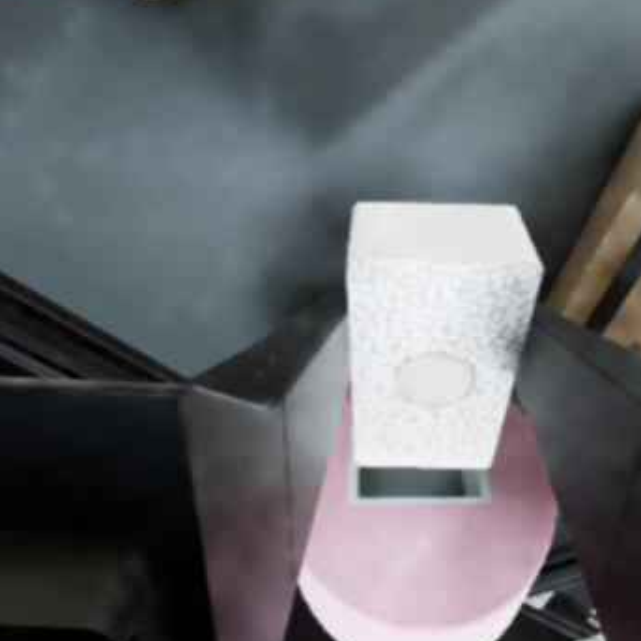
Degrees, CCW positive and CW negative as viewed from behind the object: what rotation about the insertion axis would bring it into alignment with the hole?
2°

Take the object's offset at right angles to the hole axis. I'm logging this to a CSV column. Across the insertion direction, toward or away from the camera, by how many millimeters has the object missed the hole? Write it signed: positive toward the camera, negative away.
2.3

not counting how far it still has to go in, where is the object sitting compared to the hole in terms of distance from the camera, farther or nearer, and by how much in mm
nearer, 2.3 mm
